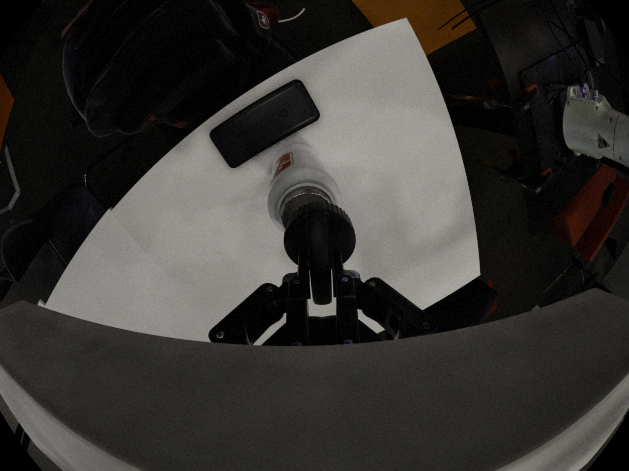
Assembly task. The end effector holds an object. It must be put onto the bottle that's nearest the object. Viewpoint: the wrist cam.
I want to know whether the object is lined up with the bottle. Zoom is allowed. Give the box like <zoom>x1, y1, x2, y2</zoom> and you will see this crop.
<zoom>240, 170, 370, 300</zoom>
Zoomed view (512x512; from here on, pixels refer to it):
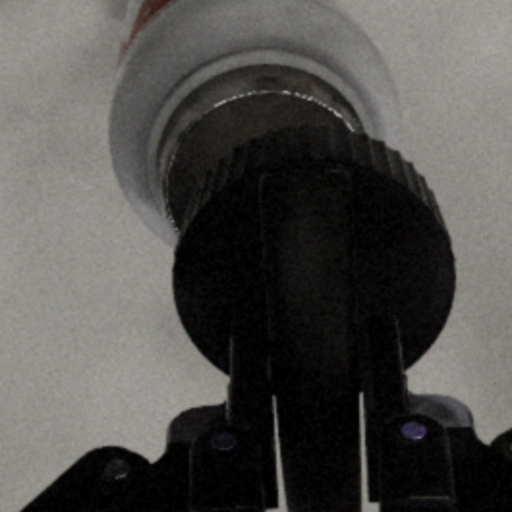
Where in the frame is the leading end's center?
(313, 244)
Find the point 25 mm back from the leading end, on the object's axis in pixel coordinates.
(314, 296)
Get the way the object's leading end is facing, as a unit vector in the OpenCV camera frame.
[0.00, -0.51, 0.86]
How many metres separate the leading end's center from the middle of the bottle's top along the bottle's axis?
0.018 m
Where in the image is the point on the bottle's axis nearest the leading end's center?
(274, 219)
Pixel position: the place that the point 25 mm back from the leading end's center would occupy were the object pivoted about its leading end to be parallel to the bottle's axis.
(327, 294)
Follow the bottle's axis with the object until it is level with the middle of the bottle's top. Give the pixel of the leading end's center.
(304, 212)
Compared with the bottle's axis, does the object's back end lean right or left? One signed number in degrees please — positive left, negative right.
7
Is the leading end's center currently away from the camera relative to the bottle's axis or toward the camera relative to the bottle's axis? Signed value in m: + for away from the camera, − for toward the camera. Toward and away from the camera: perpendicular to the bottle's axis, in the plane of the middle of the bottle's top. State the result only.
0.010
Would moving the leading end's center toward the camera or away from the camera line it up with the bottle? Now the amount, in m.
toward, 0.010 m
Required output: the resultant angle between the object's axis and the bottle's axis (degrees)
7 degrees
